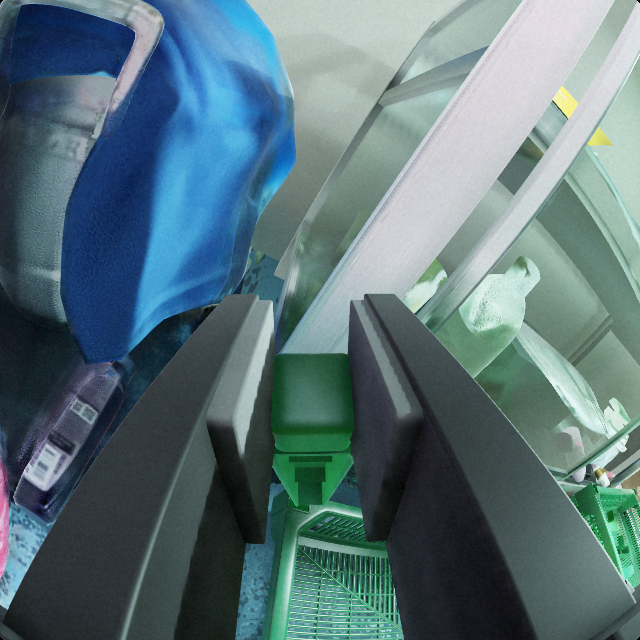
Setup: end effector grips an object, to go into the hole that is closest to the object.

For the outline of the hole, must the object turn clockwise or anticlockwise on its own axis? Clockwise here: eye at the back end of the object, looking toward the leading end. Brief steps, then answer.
Across its leading end, its midline runs from (299, 495) to (320, 494)
Matched to the hole, that would run from (299, 493) to (320, 496)
So it's rolled about 11° anticlockwise
Final answer: clockwise
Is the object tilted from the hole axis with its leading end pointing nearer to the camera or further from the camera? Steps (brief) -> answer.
Leading end at (310, 494)
50 mm back along its center line: (310, 487)
If it were straight, that would be at (345, 472)
The difference has a component of 30.5 px nearer to the camera
At about 1.22 px/mm, that's 30.5 / 1.22 = 25.0 mm
Its back end leans asin(25.0 / 50) = 30° that way, so its leading end points further from the camera
Final answer: further
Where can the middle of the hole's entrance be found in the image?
(299, 499)
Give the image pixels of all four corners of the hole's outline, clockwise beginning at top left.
(291, 487), (310, 492), (308, 511), (288, 506)
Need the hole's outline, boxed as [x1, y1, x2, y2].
[288, 487, 310, 511]
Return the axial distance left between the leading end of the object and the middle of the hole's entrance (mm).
18.5 mm
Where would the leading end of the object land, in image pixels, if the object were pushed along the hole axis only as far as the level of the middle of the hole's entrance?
(299, 501)
